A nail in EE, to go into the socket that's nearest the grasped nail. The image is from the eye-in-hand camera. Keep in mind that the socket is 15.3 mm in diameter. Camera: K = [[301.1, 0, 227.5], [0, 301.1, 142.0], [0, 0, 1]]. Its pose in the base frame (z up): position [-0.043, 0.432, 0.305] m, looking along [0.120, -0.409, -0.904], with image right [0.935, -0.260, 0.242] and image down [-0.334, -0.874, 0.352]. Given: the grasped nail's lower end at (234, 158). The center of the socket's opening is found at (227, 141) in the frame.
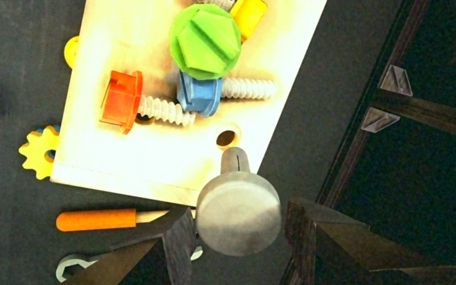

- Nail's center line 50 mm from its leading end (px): (238, 215)
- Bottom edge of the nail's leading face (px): (234, 170)
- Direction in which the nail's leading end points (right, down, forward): [-0.01, -0.38, 0.93]
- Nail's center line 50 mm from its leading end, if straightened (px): (268, 210)
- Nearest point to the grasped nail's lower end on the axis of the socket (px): (244, 165)
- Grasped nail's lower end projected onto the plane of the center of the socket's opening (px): (219, 135)
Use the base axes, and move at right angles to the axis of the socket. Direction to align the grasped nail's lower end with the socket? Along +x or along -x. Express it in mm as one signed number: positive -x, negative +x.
-4.1
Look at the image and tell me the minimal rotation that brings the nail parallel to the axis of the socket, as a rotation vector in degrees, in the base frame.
[3, 13, 0]
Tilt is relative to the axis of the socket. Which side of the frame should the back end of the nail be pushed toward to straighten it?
Right
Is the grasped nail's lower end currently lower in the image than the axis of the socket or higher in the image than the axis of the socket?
Higher
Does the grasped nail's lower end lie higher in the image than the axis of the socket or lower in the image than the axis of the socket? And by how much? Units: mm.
Higher, 4.7 mm
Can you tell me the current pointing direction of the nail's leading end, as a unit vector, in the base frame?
[0.23, -0.05, -0.97]
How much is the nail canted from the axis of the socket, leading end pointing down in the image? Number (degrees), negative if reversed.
-1
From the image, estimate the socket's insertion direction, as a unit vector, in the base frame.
[0.00, 0.00, -1.00]
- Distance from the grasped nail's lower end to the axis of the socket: 7.3 mm
